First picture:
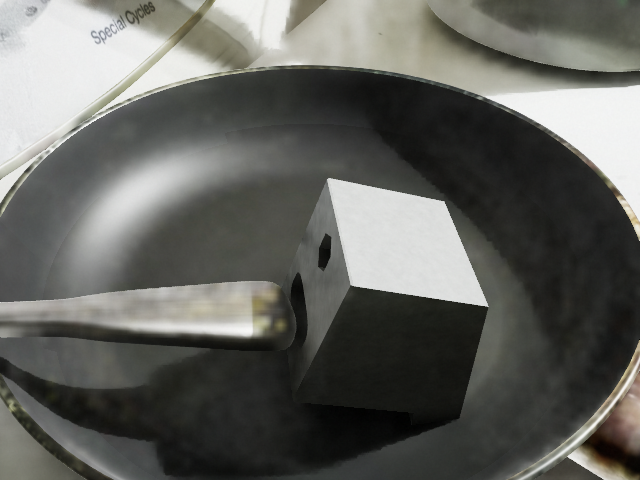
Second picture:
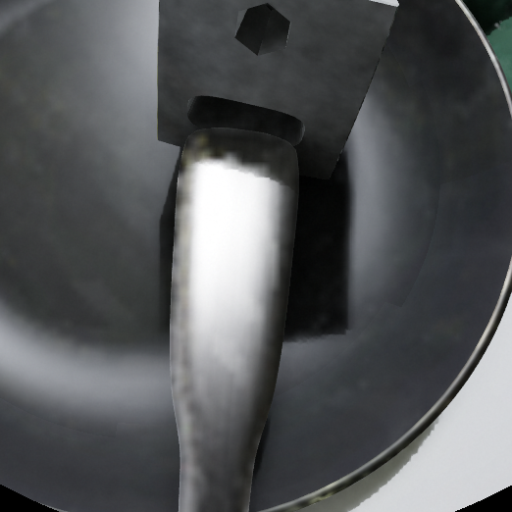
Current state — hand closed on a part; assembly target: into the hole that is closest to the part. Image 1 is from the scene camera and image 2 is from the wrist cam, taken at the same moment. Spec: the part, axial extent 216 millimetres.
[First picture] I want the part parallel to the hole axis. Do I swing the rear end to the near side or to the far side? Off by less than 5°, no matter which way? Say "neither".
neither
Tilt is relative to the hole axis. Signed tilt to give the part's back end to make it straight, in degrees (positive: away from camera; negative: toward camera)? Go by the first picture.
+2.8°
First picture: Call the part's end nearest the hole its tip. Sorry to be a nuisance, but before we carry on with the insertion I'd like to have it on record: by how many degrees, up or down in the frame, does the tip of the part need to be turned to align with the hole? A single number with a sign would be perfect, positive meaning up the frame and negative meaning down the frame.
-8.2°
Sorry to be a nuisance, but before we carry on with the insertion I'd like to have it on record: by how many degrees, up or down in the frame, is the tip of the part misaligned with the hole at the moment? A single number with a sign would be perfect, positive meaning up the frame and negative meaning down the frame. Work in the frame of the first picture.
+8.2°
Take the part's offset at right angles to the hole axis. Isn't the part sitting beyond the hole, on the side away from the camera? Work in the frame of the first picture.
Yes
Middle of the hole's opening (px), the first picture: (298, 309)
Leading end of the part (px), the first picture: (293, 314)
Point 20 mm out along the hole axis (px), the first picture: (229, 299)
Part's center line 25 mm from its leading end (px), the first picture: (206, 316)
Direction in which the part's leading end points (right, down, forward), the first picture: [0.93, 0.02, 0.36]
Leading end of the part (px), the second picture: (242, 133)
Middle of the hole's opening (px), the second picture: (244, 123)
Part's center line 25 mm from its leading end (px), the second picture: (233, 240)
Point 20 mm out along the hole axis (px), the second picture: (222, 198)
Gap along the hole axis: 0.8 mm
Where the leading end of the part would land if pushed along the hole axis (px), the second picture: (243, 130)
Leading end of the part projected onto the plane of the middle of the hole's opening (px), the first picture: (296, 315)
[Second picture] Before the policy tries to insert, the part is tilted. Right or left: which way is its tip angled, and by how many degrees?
Left, 8.1 degrees
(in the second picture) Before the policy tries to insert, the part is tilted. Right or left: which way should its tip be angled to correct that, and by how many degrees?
Right, 8.1 degrees
